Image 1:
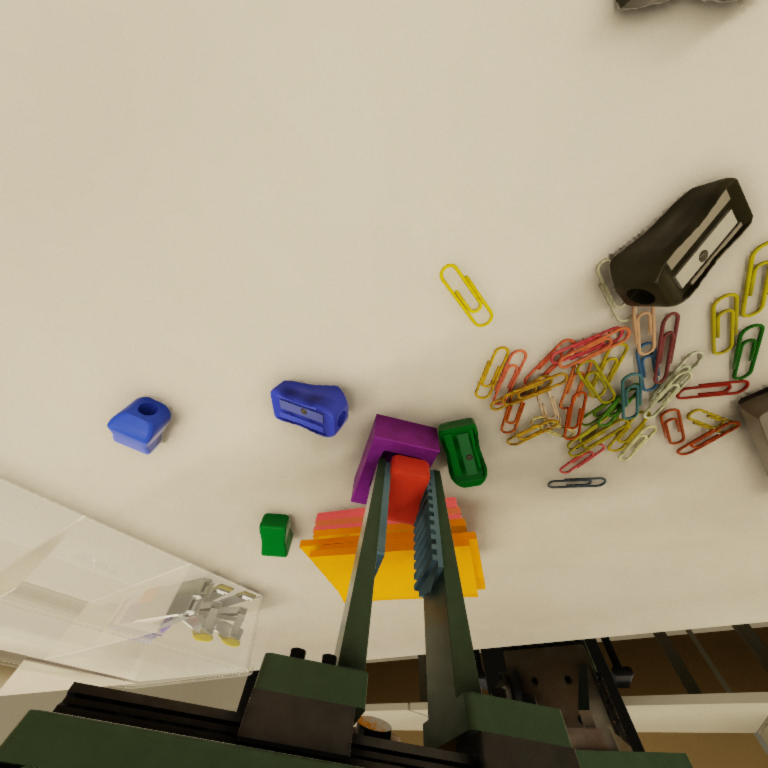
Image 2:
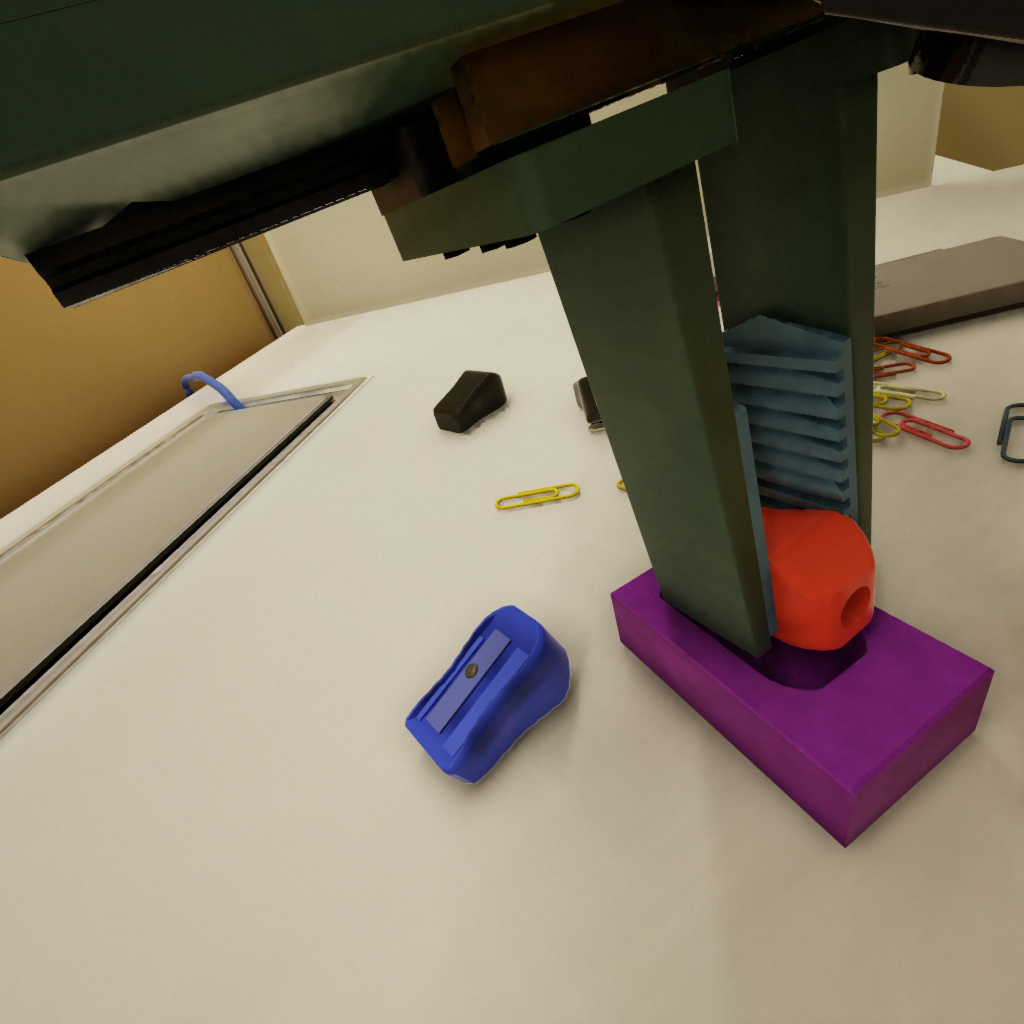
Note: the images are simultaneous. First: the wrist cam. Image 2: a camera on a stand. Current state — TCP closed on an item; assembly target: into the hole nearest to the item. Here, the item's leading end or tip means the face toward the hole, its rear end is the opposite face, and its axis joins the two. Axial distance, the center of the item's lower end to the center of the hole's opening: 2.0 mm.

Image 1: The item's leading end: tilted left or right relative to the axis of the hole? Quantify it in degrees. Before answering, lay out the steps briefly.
Leading end at (402,479)
10 mm back along its center line: (402,495)
If it were straight, that would be at (402,496)
The difference has a component of 0.4 px left
At about 1.99 px/mm, that's 0.4 / 1.99 = 0.2 mm
Its rear end leans asin(0.2 / 10) = 1° that way, so its leading end points right
Final answer: 1° right
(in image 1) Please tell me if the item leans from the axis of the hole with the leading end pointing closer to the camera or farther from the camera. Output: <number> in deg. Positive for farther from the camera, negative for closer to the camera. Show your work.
Leading end at (402,479)
10 mm back along its center line: (402,495)
If it were straight, that would be at (402,496)
The difference has a component of 0.7 px closer to the camera
At about 1.17 px/mm, that's 0.7 / 1.17 = 0.6 mm
Its rear end leans asin(0.6 / 10) = 3° that way, so its leading end points farther from the camera
Final answer: +3
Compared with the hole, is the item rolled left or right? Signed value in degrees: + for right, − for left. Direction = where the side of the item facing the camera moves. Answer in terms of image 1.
-3
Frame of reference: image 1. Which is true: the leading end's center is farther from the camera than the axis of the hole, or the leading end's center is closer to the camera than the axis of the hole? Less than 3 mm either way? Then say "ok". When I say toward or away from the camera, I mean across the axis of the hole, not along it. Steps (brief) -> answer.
Image 1: leading end at (402,479), hole at (393,476)
Image 2: leading end at (770,591), hole at (758,614)
Let g be the gap along the axis, d the offset away from image 1's camera, and s the offset to the right in image 1
s ≈ 5.0 mm
In image 1 it looks 1.6 mm out along the axis: 0.8 g + 0.6 d - 0.01 s = 1.6
In image 2 it looks 2.3 mm across the axis (right is positive): 0.9 d + 0.43 s = 2.3
Solving: g = 1.9 mm, d = 0.2 mm
Final answer: ok
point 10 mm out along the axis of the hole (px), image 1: (392,492)
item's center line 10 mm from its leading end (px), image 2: (766,553)
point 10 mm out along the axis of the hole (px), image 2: (757,577)
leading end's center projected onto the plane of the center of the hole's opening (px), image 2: (770,599)
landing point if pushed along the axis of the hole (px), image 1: (402,476)
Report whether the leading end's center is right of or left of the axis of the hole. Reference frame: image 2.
right
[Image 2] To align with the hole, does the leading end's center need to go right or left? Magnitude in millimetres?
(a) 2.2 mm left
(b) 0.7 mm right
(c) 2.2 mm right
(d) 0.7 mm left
a
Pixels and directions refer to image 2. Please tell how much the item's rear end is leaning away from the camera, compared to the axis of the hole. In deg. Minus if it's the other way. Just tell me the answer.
0
